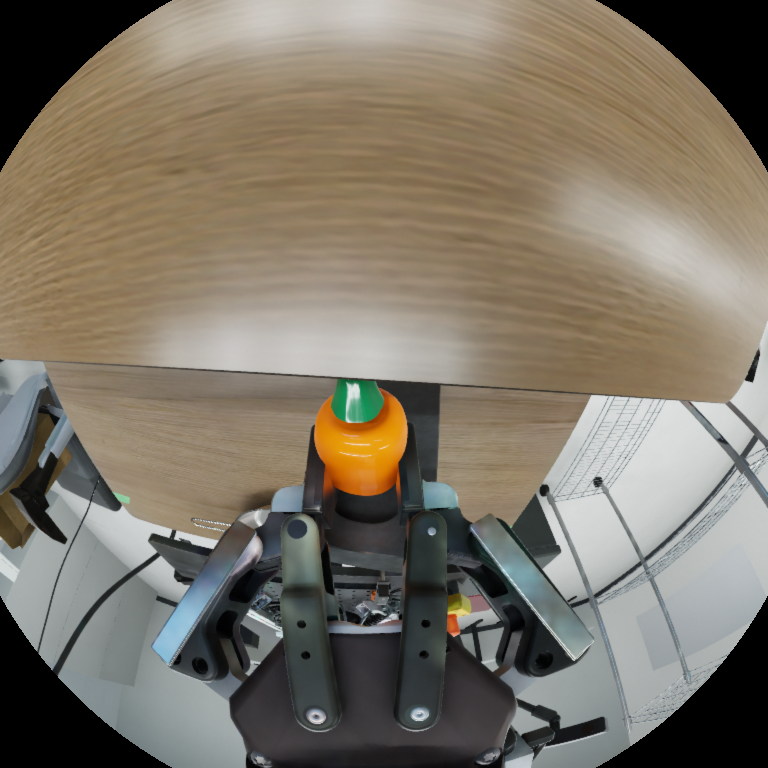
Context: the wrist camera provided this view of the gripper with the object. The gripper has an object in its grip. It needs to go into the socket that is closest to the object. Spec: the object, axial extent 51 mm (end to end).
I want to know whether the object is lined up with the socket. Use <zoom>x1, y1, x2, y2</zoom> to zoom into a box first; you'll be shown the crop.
<zoom>210, 340, 500, 630</zoom>
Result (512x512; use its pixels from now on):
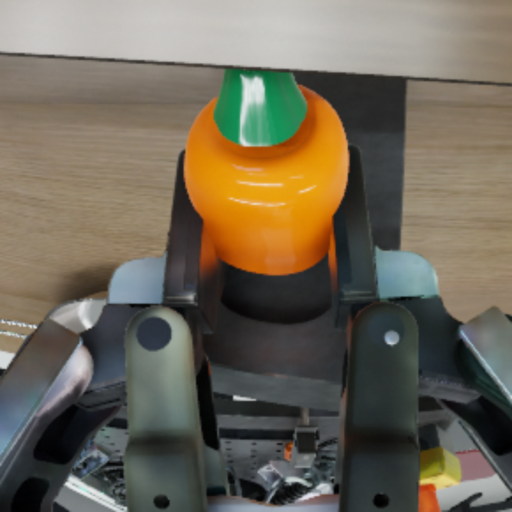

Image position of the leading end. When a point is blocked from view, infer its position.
[271, 218]

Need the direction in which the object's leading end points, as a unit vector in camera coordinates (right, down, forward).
[0.01, 0.71, 0.70]

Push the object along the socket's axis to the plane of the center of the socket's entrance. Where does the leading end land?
[279, 278]

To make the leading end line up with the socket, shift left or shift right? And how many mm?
0 mm

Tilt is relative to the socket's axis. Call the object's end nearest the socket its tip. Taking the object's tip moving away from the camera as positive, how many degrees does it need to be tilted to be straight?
-12°

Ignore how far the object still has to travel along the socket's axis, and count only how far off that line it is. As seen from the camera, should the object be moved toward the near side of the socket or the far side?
far

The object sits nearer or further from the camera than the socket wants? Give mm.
Nearer, 3 mm.

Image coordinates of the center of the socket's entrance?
[279, 269]

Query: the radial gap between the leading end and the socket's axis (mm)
3
